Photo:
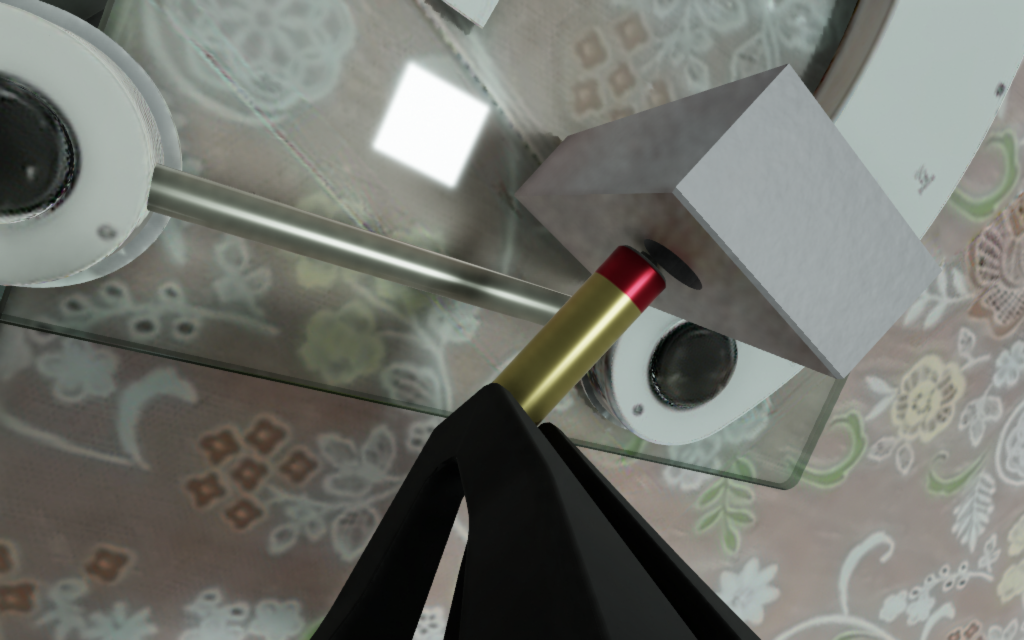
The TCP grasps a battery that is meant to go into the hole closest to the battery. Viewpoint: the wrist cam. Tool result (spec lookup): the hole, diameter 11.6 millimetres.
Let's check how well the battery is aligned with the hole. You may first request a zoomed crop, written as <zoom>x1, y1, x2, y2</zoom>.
<zoom>540, 190, 780, 430</zoom>
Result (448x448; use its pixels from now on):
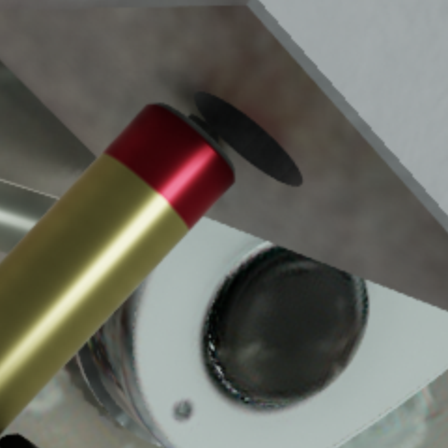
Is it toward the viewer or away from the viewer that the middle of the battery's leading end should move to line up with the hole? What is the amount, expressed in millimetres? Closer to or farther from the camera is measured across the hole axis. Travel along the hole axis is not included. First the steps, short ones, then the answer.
Leading end at (204, 127), hole at (247, 139)
Gap along the axis ≈ 0.5 mm
Pushed straight in, it lands at (208, 123)
Its miss has a component of 12.9 px away from the viewer
Scale that way ≈ 2.86 px/mm
Offset = 12.9 / 2.86 = 4.5 mm
So: Toward, 4.5 mm
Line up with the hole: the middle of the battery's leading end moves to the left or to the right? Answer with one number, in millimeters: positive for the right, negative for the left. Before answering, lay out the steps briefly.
Leading end at (204, 127), hole at (247, 139)
Gap along the axis ≈ 0.5 mm
Pushed straight in, it lands at (208, 123)
Its miss has a component of 39.1 px to the left
Scale that way ≈ 11.76 px/mm
Offset = 39.1 / 11.76 = 3.3 mm
So: 3.3
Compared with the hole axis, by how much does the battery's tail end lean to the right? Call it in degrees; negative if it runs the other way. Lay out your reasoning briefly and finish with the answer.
Leading end at (204, 127)
20 mm back along its center line: (49, 294)
If it were straight, that would be at (50, 295)
The difference has a component of 1.5 px to the left
At about 11.44 px/mm, that's 1.5 / 11.44 = 0.1 mm
Its tail end leans asin(0.1 / 20) = 0° that way
So: 0
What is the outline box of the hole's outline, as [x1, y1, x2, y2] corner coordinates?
[193, 91, 302, 186]
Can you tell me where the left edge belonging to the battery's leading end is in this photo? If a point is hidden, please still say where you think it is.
(164, 92)
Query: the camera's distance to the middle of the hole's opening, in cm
9.8 cm
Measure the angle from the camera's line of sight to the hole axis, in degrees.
76°
